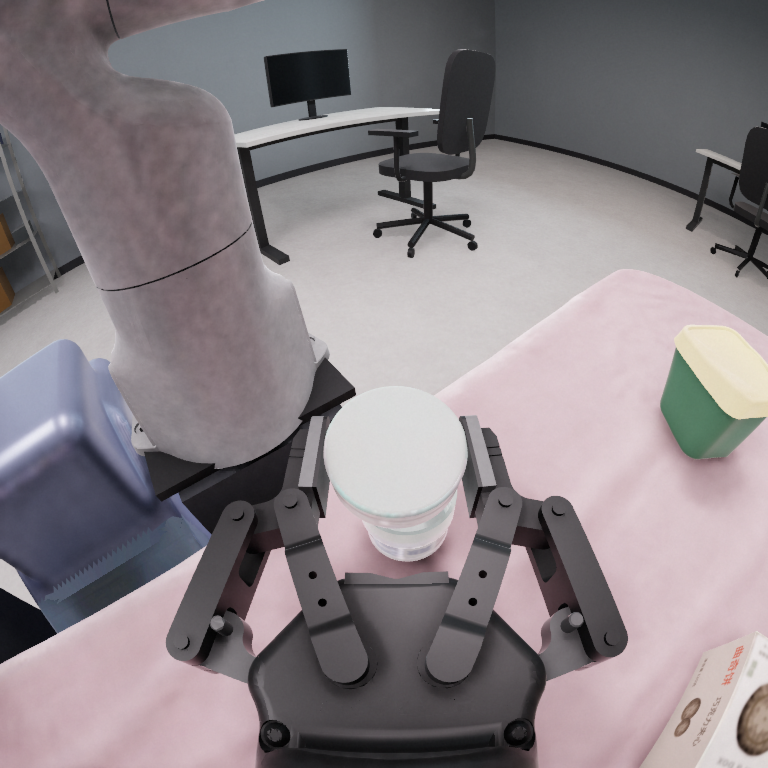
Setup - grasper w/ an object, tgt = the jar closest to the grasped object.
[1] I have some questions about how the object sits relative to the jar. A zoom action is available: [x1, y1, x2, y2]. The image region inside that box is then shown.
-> [280, 390, 500, 610]
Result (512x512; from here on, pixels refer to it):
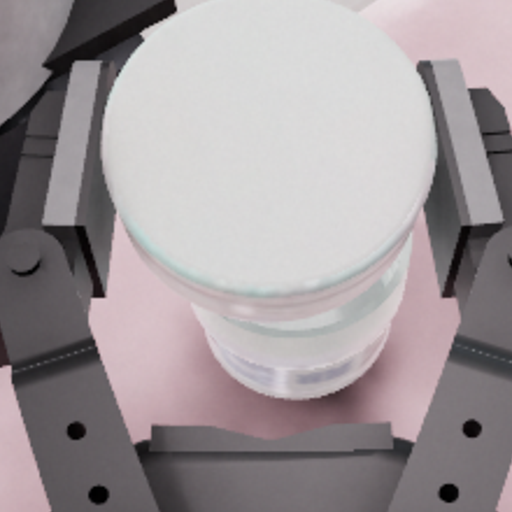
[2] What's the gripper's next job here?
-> Tilt the object's top 12° away from the viewer, pivoting on its leading end. Shift the object 5 mm to the right and 7 mm away from the viewer. Then push it straight on.
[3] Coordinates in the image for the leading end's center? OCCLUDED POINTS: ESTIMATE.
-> [268, 174]
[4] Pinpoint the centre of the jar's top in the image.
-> [294, 230]
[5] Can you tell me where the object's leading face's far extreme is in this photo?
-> [264, 42]
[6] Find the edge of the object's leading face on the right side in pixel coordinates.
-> [419, 167]
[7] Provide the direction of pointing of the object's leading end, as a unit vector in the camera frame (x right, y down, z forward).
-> [0.02, 0.56, 0.83]
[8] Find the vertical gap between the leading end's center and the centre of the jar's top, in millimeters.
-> 33
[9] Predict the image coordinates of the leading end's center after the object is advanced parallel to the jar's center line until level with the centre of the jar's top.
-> [274, 260]
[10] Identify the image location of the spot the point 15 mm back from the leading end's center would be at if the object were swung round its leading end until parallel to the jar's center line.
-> [265, 125]
